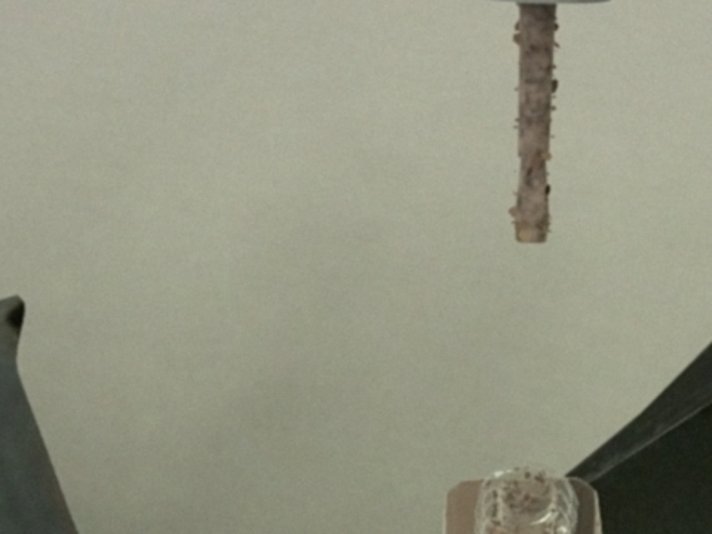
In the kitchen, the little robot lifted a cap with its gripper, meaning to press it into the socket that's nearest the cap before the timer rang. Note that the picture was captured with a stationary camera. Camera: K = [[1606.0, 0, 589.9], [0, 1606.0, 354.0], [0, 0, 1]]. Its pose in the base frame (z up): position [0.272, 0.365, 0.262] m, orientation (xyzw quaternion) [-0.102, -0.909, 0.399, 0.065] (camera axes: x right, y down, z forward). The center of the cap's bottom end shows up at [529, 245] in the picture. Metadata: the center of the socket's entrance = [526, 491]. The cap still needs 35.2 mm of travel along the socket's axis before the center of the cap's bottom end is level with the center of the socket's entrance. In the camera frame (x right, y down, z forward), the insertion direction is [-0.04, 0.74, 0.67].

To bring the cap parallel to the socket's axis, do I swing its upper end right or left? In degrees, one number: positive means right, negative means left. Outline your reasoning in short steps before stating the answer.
Lower end at [529, 245]
20 mm back along its center line: [535, 49]
If it were straight, that would be at [532, 79]
The difference has a component of 2.8 px right
At about 10.34 px/mm, that's 2.8 / 10.34 = 0.3 mm
Its upper end leans asin(0.3 / 20) = 1° that way, so its lower end points left
Answer: -1
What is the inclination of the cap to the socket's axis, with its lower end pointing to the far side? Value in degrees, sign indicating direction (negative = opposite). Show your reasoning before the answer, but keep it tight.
If it were straight, the cap would be seen about 52° from end-on
It's seen about 77° from end-on
Its upper end leans 77 - 52 = 25° to the far side, so its lower end points to the near side
Answer: -25
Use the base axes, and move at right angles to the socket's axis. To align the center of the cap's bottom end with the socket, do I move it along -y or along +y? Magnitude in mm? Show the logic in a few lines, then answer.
Move right ≈ 0.1 mm, along [-0.98, 0.22, 0.00]
Move to the far side ≈ -1.8 mm, along [-0.22, -0.98, 0.00]
y: 0.1 × 0.22 + -1.8 × -0.98 = 1.8 mm
Answer: +y, 1.8 mm
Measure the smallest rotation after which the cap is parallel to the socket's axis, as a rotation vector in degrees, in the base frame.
[-25, 6, 0]
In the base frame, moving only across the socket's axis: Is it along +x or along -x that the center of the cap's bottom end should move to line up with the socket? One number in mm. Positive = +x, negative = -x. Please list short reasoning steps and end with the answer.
Move right ≈ 0.1 mm, along [-0.98, 0.22, 0.00]
Move to the far side ≈ -1.8 mm, along [-0.22, -0.98, 0.00]
x: 0.1 × -0.98 + -1.8 × -0.22 = 0.3 mm
Answer: 0.3
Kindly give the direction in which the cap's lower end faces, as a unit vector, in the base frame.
[0.11, 0.41, -0.90]
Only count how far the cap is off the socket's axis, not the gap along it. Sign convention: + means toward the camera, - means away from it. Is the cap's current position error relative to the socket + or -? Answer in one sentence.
The error is -.
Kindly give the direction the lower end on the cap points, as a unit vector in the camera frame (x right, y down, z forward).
[-0.04, 0.96, 0.29]
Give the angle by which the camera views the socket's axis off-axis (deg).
43°
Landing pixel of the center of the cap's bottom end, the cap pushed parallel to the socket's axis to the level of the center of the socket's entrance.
[526, 480]
